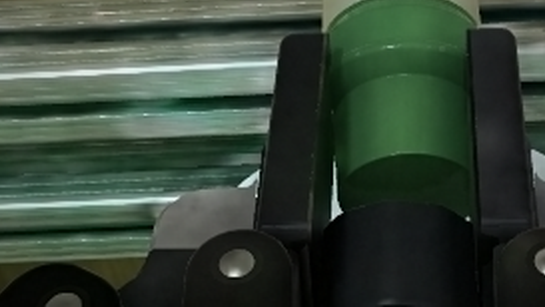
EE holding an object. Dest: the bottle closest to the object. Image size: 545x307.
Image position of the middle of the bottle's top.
(409, 196)
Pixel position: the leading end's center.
(400, 248)
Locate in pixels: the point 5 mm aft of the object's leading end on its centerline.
(400, 281)
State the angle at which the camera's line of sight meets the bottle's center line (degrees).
56°
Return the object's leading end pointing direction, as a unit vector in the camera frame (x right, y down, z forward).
[0.01, -0.64, 0.77]
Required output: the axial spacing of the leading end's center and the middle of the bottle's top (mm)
8 mm
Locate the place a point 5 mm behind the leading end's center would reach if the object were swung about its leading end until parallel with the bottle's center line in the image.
(401, 282)
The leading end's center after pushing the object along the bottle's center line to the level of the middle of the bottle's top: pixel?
(398, 197)
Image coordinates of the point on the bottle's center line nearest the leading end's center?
(412, 247)
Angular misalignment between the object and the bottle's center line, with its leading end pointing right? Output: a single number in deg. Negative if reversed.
1
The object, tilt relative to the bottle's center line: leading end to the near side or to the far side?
far side
